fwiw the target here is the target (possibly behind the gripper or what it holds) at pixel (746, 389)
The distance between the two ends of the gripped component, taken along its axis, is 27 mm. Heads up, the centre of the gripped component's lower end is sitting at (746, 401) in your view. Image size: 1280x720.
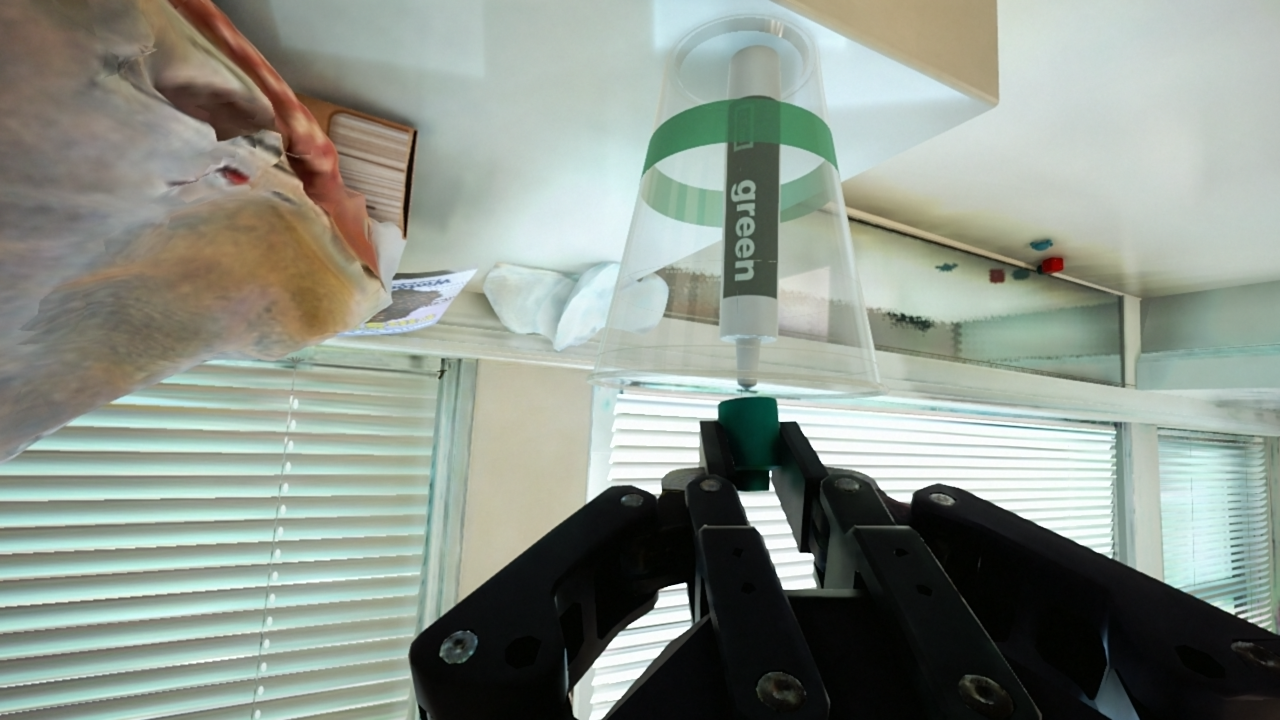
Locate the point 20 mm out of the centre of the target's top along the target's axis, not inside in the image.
(745, 454)
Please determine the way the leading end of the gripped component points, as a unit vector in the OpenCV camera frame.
[0.00, -0.96, 0.27]
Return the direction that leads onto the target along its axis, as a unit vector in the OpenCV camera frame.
[0.05, -0.99, 0.11]
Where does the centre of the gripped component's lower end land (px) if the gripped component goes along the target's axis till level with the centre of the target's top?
(747, 389)
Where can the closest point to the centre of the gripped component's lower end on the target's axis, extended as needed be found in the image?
(746, 400)
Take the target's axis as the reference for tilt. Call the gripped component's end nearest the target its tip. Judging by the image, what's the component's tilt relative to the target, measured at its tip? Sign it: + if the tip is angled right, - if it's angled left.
-4.6°
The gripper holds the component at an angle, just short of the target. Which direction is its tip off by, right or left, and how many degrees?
Left, 4.6 degrees
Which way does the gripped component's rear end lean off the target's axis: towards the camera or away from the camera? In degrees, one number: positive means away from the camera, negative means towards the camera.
-8.3
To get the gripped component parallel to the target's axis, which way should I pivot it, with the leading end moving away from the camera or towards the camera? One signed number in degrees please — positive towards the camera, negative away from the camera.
8.3
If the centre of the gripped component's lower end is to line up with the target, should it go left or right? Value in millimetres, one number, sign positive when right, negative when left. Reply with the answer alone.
-0.1
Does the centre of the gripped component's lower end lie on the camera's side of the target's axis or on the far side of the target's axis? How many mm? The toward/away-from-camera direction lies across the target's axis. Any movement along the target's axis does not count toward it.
Can't tell exactly from this view: probably between 13.0 mm to the camera's side and 7.0 mm to the far side. A closer look or another angle would help.
